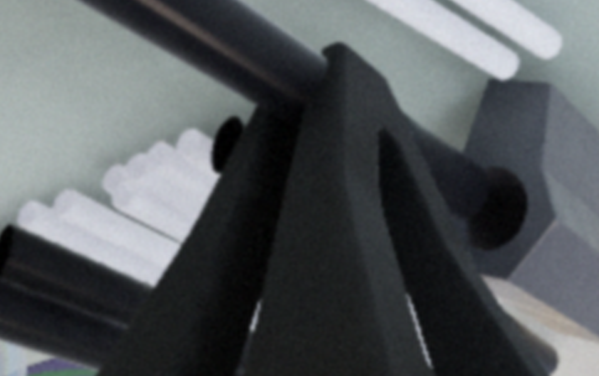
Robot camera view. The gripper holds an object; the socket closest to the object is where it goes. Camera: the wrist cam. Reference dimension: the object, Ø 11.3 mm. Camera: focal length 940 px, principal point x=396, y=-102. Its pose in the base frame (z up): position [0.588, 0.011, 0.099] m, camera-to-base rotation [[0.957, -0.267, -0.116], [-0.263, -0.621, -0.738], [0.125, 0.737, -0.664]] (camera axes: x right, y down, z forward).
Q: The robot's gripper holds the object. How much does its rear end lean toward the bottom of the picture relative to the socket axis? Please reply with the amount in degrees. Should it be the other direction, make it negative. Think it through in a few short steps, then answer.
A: Leading end at x=462, y=189
50 mm back along its center line: x=313, y=94
If it were straight, that would be at x=318, y=86
The difference has a component of 9.5 px toward the bottom of the picture
At about 6.58 px/mm, that's 9.5 / 6.58 = 1.4 mm
Its rear end leans asin(1.4 / 50) = 2° that way, so its leading end points toward the top of the picture
=> +2

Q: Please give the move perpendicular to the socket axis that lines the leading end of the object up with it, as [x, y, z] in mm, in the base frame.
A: [4.0, 1.0, 4.6]

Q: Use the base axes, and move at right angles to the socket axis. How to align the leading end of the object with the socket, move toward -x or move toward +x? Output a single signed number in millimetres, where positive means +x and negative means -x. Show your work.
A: Move toward the bottom of the picture ≈ -0.2 mm, along [-0.73, -0.19, 0.65]
Move away from the viewer ≈ -6.1 mm, along [-0.63, -0.17, -0.76]
x: -0.2 × -0.73 + -6.1 × -0.63 = 4.0 mm
=> +4.0

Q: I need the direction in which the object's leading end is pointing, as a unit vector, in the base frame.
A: [0.27, -0.96, -0.02]

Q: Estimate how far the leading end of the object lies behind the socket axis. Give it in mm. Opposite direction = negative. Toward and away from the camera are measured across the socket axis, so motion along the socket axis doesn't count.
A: +6.1

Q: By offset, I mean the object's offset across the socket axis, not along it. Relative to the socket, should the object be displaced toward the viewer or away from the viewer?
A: Toward the viewer
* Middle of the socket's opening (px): x=489, y=207
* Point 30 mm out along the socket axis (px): x=411, y=152
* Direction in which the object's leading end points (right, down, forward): [0.51, 0.51, 0.69]
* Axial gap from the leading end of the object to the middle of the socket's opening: 1.2 mm
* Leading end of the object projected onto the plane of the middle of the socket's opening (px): x=465, y=191
